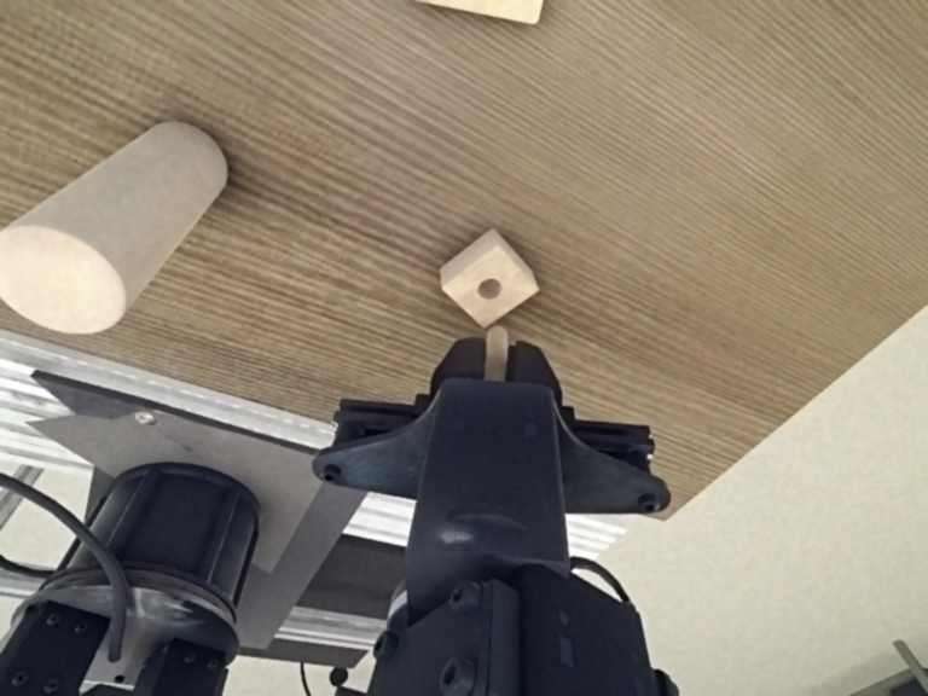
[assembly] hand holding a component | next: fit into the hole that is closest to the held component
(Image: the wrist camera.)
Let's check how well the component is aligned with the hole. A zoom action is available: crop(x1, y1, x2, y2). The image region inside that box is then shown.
crop(400, 280, 550, 430)
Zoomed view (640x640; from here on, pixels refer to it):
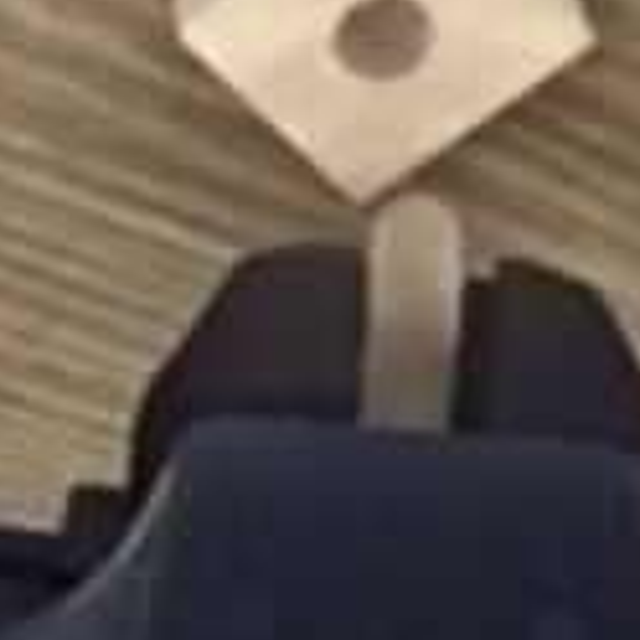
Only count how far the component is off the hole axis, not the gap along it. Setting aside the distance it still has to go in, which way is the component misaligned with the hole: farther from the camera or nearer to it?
Farther
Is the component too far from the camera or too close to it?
Too far from the camera, by 21 mm.
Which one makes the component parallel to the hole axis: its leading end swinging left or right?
left
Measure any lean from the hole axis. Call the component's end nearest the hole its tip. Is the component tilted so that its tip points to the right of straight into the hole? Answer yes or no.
yes
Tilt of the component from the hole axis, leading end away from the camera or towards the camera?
away
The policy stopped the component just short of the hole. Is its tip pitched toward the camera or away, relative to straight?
Its tip is pitched away from the camera.
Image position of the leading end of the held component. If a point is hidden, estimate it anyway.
(416, 231)
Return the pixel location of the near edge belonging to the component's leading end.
(408, 193)
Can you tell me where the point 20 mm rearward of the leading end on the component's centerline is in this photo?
(410, 336)
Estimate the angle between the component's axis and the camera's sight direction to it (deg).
30
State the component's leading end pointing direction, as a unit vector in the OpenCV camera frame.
[0.09, -0.52, 0.85]
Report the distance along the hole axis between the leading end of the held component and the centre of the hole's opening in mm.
4 mm
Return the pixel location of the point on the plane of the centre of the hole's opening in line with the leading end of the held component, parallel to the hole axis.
(410, 206)
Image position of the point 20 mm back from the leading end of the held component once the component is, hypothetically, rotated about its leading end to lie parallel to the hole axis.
(445, 353)
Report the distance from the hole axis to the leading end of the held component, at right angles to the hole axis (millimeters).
21
